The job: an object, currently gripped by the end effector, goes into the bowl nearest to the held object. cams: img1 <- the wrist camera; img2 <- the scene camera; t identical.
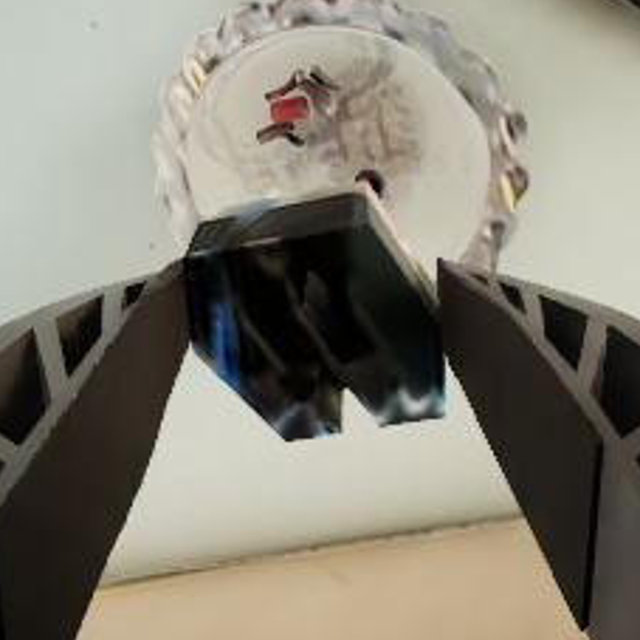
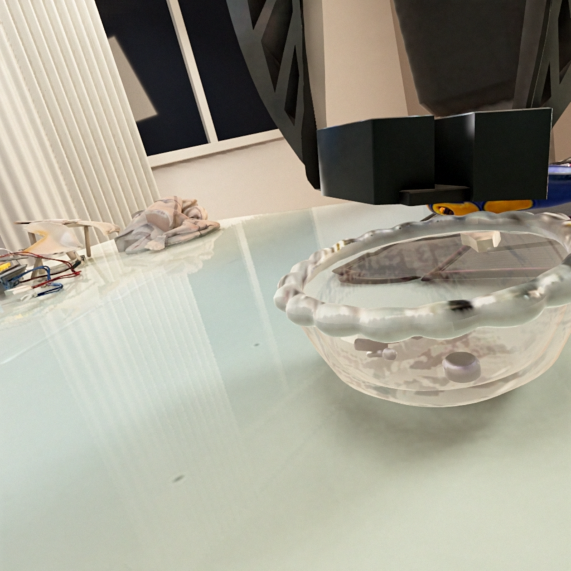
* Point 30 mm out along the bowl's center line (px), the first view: [307, 271]
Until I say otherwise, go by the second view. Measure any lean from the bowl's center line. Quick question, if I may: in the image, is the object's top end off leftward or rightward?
It is off 11.1° rightward.
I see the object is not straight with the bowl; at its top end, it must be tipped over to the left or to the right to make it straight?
It must be tipped to the left.
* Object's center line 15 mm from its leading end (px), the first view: [323, 340]
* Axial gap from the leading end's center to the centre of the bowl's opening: 20 mm
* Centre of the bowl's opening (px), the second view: [422, 252]
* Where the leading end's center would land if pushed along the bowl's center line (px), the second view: [425, 266]
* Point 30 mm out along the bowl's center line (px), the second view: [405, 148]
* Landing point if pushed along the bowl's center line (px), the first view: [336, 236]
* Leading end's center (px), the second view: [413, 193]
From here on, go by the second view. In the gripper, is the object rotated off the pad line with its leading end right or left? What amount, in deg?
Left, 0.4°
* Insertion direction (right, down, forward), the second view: [0.25, 0.93, 0.29]
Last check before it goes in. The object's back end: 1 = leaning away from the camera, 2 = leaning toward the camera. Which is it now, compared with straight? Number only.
1
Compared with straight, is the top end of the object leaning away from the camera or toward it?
Away
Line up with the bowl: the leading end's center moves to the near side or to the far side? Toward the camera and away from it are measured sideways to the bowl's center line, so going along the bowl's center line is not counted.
Far side
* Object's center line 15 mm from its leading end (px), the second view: [416, 129]
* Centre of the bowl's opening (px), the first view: [332, 188]
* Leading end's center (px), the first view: [322, 290]
